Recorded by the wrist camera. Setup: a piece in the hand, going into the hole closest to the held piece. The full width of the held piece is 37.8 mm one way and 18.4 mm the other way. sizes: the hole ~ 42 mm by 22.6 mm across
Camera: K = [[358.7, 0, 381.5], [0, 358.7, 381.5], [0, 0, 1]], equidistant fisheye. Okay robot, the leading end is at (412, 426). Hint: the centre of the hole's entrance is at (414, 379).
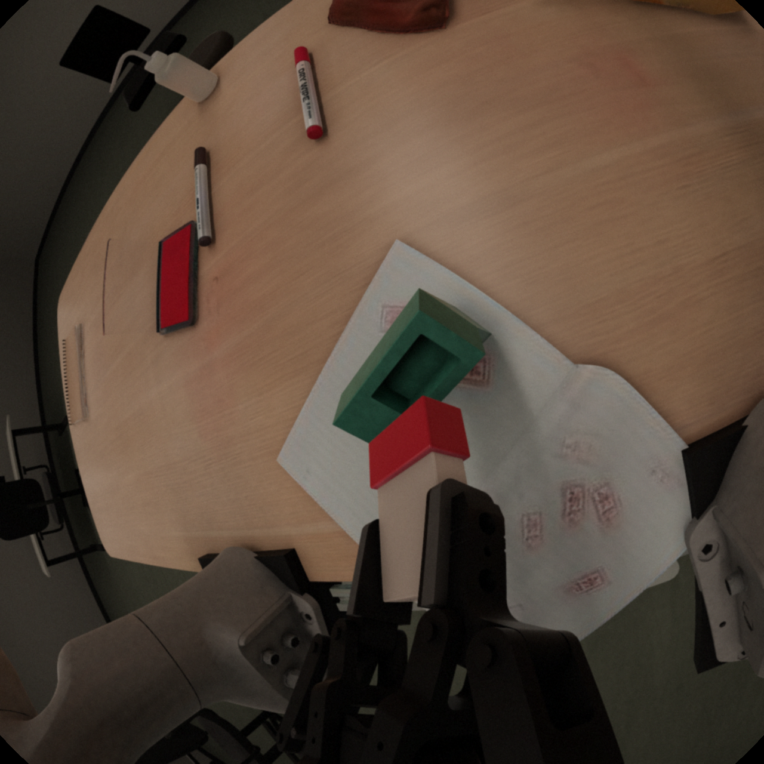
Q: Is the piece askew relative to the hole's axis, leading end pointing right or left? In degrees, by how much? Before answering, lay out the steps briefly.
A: Leading end at (412, 426)
30 mm back along its center line: (420, 498)
If it were straight, that would be at (409, 486)
The difference has a component of 11.5 px right
At about 2.94 px/mm, that's 11.5 / 2.94 = 3.9 mm
Its tail end leans asin(3.9 / 30) = 7° that way, so its leading end points left
Final answer: 7° left

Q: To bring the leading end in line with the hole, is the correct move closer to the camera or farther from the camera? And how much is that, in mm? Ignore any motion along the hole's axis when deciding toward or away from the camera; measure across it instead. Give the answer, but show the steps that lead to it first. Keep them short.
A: Leading end at (412, 426), hole at (414, 379)
Gap along the axis ≈ 32.4 mm
Pushed straight in, it lands at (413, 380)
Its miss has a component of 0.9 px farther from the camera
Scale that way ≈ 1.78 px/mm
Offset = 0.9 / 1.78 = 0.5 mm
Final answer: 0.5 mm closer

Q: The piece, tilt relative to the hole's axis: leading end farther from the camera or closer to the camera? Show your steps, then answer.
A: If it were straight, the piece would be seen about 42° from end-on
It's seen about 58° from end-on
Its tail end leans 58 - 42 = 16° farther from the camera, so its leading end points closer to the camera
Final answer: Closer
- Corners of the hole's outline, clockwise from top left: (420, 333), (461, 359), (408, 418), (370, 396)
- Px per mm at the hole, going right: 2.2
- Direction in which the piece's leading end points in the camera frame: [-0.05, -0.77, 0.63]
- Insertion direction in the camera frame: [0.09, -0.57, 0.82]
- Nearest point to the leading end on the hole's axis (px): (412, 425)
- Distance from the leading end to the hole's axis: 0.5 mm
